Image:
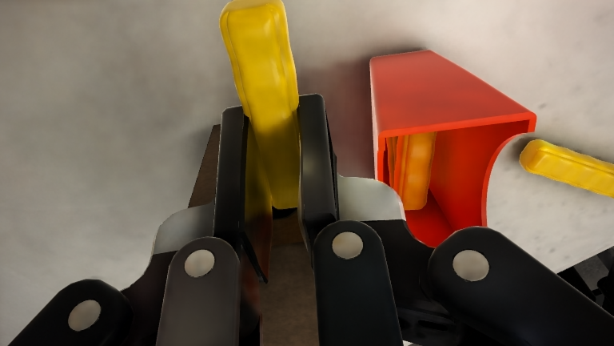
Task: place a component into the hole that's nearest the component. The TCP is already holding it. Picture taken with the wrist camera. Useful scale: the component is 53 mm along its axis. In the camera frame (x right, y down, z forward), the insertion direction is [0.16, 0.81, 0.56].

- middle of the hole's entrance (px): x=273, y=204
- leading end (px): x=292, y=197
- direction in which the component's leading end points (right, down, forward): [0.14, 0.76, 0.63]
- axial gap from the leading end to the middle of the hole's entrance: 5 mm
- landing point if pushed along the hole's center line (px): x=295, y=211
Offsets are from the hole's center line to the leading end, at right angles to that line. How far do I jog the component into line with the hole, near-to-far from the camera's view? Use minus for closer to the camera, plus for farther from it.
+5 mm
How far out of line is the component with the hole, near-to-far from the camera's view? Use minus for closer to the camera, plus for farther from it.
-5 mm
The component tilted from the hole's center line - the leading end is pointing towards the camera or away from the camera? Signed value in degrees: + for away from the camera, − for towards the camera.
5
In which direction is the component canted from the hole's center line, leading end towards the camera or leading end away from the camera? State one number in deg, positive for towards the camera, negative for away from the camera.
-5
